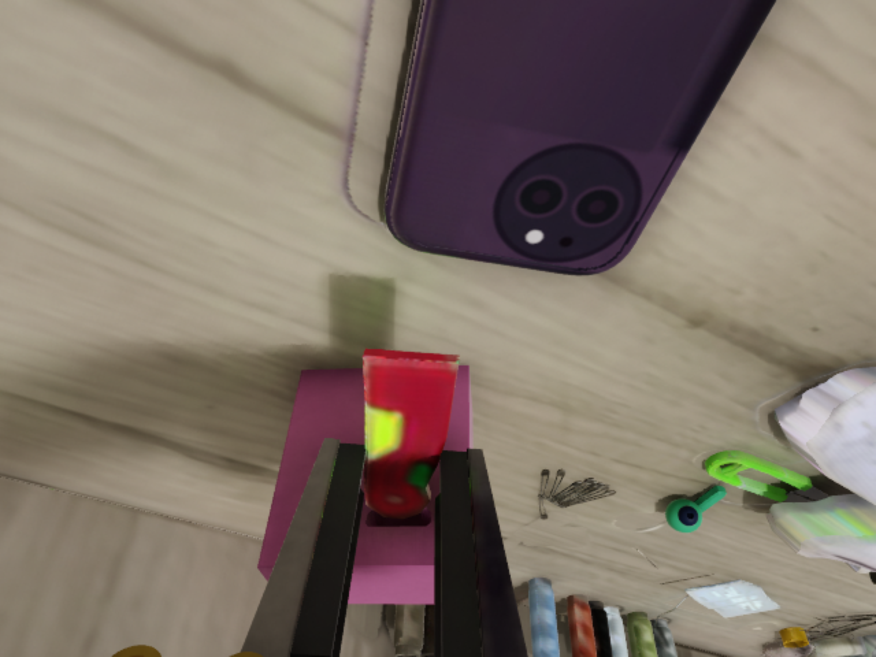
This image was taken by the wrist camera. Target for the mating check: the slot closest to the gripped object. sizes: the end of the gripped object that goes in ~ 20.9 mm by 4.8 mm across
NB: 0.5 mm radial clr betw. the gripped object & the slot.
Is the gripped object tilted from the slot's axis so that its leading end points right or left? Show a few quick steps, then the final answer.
Leading end at [395, 513]
50 mm back along its center line: [405, 412]
If it were straight, that would be at [370, 426]
The difference has a component of 37.1 px right
At about 3.81 px/mm, that's 37.1 / 3.81 = 9.7 mm
Its rear end leans asin(9.7 / 50) = 11° that way, so its leading end points left
=> Left

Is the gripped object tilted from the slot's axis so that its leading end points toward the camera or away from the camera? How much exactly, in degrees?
Toward, 2 degrees

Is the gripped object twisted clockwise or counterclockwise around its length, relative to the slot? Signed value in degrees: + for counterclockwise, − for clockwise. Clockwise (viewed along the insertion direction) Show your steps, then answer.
Across its leading end, its midline runs from [380, 513] to [410, 514]
Matched to the slot, that would run from [380, 512] to [410, 515]
So it's rolled about 2° counterclockwise
=> 2

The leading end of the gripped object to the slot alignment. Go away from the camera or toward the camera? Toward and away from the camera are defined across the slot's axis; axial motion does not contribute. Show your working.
Leading end at [395, 513], slot at [398, 518]
Gap along the axis ≈ 6.4 mm
Pushed straight in, it lands at [398, 522]
Its miss has a component of 4.4 px toward the camera
Scale that way ≈ 2.82 px/mm
Offset = 4.4 / 2.82 = 1.6 mm
=> Away

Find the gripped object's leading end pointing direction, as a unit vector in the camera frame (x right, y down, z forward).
[-0.09, 0.74, 0.67]
